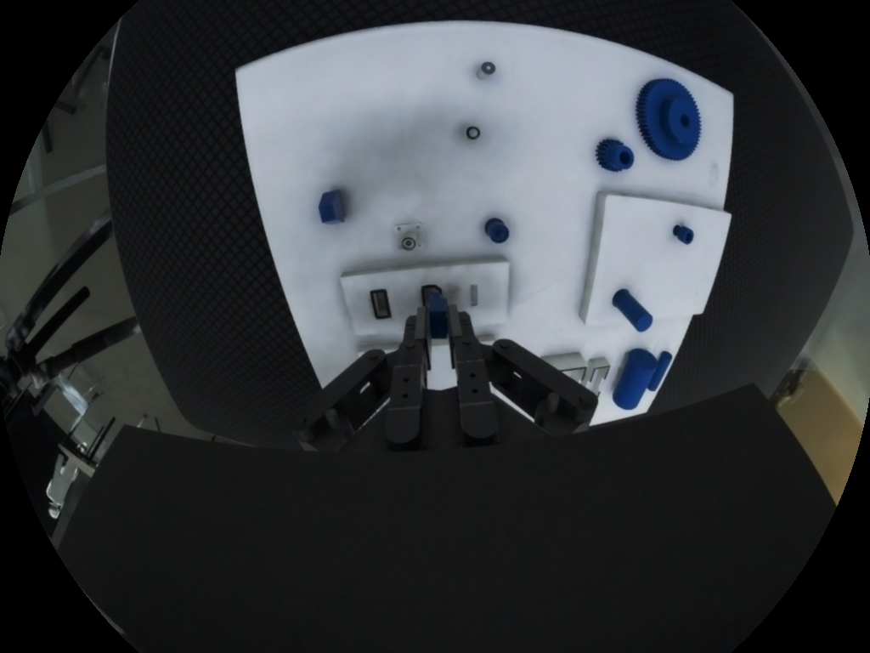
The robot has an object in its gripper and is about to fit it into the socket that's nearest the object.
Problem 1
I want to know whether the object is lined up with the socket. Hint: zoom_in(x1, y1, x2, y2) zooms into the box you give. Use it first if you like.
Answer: zoom_in(380, 260, 480, 360)
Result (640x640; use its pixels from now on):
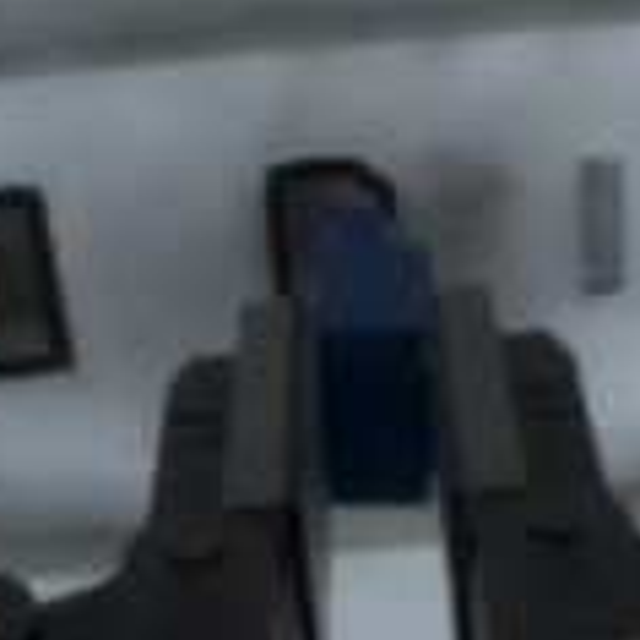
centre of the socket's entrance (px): (336, 253)
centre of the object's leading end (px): (366, 283)
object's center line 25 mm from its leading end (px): (375, 420)
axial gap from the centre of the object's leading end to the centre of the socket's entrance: 6.1 mm
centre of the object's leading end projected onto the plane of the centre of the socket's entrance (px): (363, 254)
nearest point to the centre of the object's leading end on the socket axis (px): (338, 282)
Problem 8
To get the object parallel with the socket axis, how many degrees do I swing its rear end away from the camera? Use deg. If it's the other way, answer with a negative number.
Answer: -1
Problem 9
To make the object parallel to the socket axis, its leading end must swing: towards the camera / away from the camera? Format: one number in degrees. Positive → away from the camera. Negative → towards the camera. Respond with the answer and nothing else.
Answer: 1
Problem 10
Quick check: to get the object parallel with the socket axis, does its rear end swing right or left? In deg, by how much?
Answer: right, 1°
